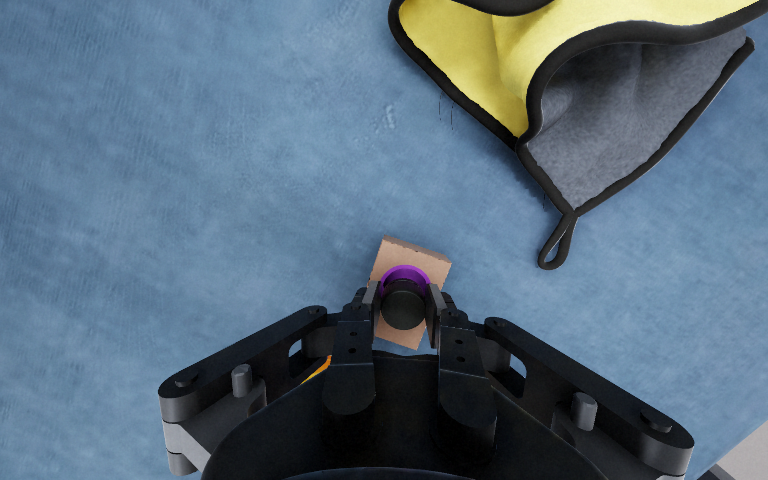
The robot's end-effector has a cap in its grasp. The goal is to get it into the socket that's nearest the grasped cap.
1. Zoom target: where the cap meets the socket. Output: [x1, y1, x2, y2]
[350, 250, 450, 350]
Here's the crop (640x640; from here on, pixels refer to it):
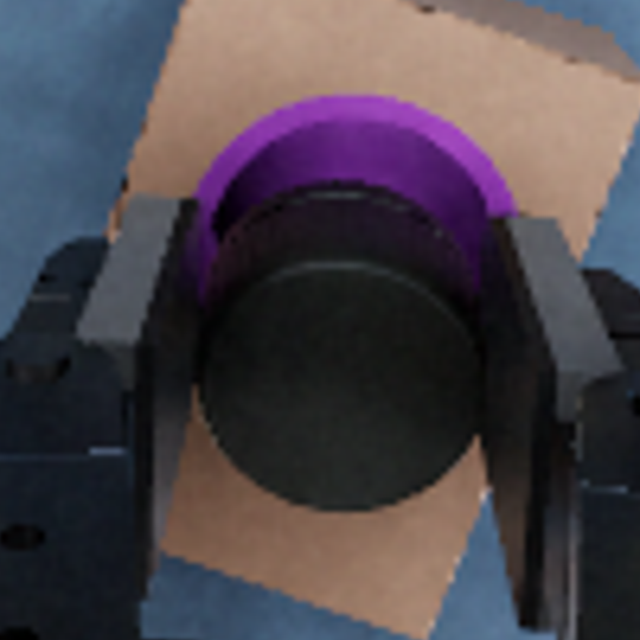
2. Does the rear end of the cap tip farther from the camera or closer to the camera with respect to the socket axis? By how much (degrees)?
5 degrees farther
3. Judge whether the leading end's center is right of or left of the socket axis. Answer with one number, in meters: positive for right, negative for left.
-0.002
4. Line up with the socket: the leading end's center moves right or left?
right
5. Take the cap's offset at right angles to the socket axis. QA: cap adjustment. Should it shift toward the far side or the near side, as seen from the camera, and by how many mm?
Near side, 4 mm
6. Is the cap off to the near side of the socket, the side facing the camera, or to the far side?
far
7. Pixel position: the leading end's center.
(339, 304)
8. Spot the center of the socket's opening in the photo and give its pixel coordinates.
(352, 258)
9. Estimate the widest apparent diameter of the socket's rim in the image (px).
291
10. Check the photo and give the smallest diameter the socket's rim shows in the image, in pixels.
273
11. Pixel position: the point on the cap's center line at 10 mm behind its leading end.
(341, 352)
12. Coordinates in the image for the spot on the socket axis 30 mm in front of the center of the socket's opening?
(362, 387)
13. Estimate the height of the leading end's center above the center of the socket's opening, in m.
0.002
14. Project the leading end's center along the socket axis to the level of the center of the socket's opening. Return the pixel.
(338, 296)
